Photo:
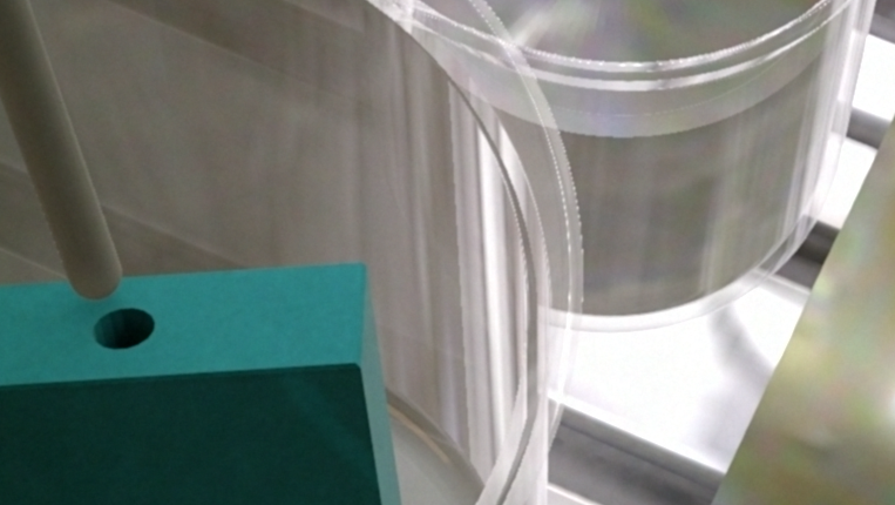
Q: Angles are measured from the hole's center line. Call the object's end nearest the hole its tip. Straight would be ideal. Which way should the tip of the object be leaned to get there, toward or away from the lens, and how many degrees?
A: Toward the lens, 12°

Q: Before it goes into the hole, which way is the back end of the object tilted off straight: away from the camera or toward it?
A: The back end is tilted 12° toward the camera.

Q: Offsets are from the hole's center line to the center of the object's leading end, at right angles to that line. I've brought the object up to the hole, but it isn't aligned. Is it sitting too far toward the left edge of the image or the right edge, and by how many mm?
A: The left edge, 1.4 mm

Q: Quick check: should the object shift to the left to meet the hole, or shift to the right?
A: It should shift to the right.

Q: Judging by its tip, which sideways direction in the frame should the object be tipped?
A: Left

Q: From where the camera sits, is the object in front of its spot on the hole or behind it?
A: behind

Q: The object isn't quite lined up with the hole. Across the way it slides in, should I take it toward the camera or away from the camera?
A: toward

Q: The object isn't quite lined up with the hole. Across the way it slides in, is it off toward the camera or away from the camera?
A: away
